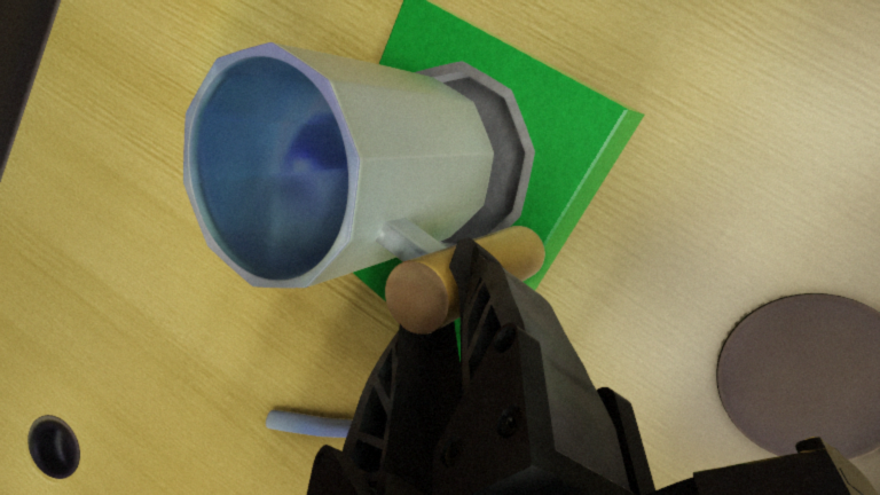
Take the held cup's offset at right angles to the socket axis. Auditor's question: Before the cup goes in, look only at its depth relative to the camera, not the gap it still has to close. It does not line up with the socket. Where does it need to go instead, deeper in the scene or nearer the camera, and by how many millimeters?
Nearer the camera, 11.1 mm
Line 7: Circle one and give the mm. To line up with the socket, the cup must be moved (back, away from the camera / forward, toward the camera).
Forward, toward the camera, 11.1 mm
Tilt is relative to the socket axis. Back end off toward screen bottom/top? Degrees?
Toward screen bottom, 2°
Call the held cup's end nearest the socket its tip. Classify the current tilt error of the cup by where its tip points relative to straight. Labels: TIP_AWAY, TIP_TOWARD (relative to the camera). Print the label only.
TIP_AWAY
